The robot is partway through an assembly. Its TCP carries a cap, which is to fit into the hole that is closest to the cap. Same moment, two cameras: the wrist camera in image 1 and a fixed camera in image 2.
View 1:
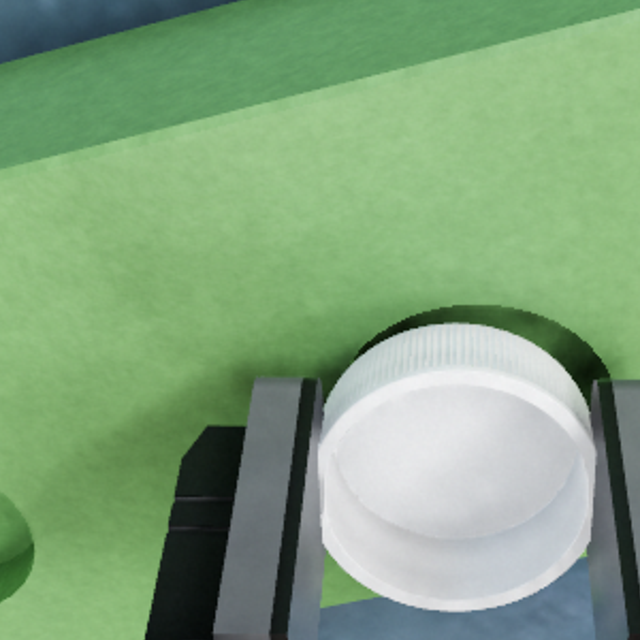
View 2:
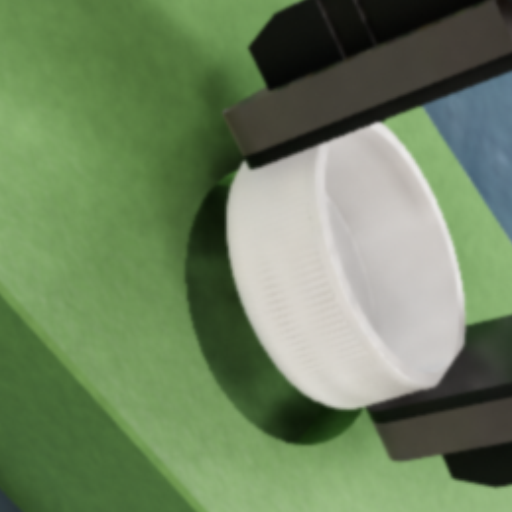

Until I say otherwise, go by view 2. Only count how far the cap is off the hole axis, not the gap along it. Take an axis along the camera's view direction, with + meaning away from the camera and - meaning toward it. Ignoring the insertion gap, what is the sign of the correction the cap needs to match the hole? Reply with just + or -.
+

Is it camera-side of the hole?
Yes.

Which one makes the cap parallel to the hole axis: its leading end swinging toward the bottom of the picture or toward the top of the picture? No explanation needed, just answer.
up

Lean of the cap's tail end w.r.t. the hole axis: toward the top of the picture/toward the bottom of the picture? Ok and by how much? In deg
up, 3 degrees

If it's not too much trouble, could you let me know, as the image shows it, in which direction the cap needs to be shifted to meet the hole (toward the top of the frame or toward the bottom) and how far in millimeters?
Toward the bottom of the frame, 2 mm

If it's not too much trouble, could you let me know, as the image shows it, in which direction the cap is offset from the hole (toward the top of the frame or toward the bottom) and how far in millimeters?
Toward the top of the frame, 2 mm

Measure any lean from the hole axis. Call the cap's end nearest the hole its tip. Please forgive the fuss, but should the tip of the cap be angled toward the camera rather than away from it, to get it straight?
No

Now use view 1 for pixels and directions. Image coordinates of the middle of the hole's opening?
(476, 413)

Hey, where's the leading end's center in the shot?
(456, 433)

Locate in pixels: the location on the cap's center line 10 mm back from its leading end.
(456, 482)

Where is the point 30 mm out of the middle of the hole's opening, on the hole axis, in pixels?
(479, 612)

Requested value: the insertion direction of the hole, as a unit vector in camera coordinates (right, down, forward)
[-0.03, -0.70, 0.71]

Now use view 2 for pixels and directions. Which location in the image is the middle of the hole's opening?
(289, 304)

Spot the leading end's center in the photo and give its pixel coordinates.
(298, 282)

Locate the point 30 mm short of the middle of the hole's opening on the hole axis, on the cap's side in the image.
(501, 243)

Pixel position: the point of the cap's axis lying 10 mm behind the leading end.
(372, 255)

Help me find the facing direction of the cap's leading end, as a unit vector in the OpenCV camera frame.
[-0.87, 0.27, 0.41]

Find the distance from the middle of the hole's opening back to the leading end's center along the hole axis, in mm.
3 mm

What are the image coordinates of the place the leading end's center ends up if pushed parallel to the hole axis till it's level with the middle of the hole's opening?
(279, 287)

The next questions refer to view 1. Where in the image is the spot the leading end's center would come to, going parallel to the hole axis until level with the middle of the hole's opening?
(456, 415)

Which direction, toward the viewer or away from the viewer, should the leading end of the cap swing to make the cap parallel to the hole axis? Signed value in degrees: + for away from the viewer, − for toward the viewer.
-11

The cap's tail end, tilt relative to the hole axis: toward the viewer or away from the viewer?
toward
